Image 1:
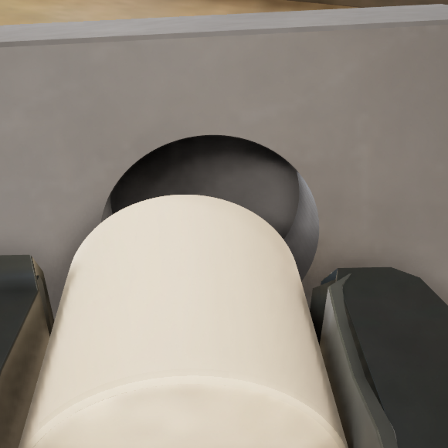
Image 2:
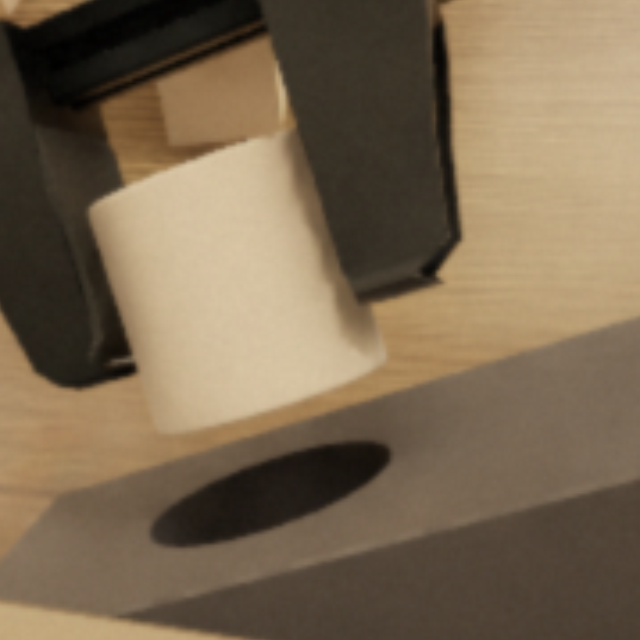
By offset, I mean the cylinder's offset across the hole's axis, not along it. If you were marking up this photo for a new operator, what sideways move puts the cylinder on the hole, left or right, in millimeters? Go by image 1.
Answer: Right, 4.4 mm
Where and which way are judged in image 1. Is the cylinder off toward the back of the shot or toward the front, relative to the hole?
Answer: Toward the back
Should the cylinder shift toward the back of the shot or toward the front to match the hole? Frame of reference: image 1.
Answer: Toward the front
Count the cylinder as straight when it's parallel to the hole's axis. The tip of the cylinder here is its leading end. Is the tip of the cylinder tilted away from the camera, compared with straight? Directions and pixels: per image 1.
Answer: No
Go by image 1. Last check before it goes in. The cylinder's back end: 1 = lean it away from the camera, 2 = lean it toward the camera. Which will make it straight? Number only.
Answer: 2
